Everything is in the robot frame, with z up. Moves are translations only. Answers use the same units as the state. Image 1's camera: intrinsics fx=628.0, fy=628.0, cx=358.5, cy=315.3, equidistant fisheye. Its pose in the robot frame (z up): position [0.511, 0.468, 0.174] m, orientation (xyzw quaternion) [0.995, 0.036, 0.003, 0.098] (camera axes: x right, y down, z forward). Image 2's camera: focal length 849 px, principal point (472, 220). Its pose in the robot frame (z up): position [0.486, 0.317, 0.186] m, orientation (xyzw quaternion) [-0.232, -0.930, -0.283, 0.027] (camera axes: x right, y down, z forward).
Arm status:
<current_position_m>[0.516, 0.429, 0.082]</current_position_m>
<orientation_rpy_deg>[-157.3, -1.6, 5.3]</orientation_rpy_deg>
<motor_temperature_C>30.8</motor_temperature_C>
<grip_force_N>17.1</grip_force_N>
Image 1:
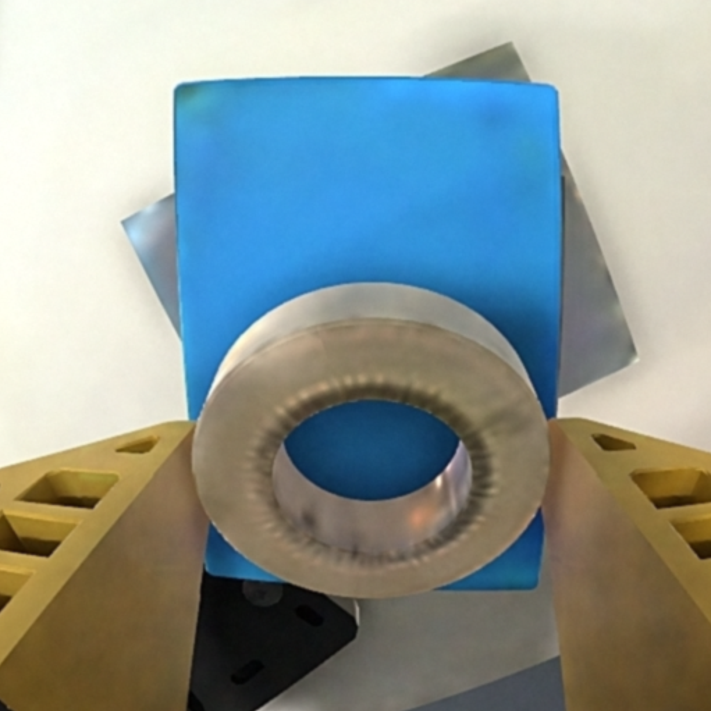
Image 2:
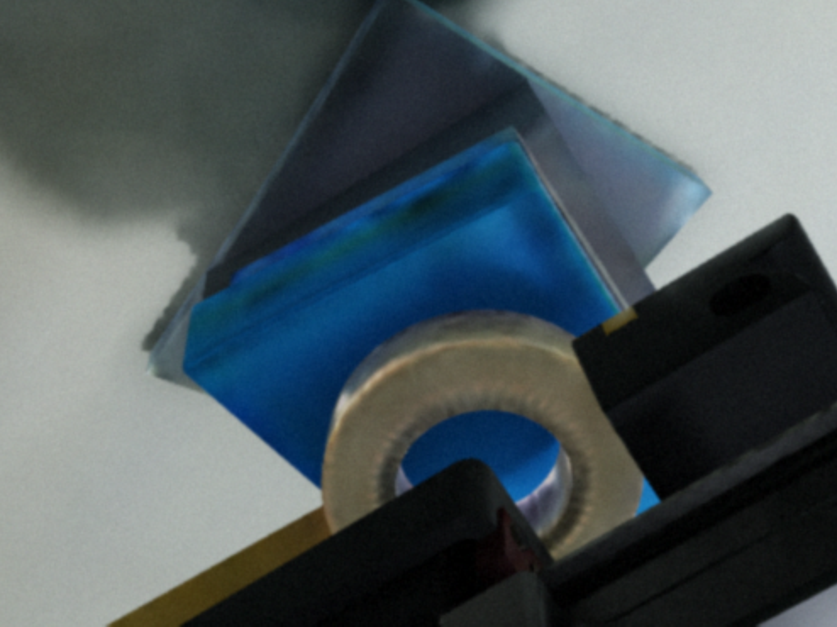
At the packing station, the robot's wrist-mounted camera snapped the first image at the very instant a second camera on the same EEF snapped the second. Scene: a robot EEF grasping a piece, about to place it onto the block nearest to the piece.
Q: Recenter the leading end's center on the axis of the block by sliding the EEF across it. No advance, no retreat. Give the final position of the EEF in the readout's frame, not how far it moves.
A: [0.516, 0.438, 0.082]

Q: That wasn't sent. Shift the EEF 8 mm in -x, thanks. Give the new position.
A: [0.508, 0.429, 0.082]
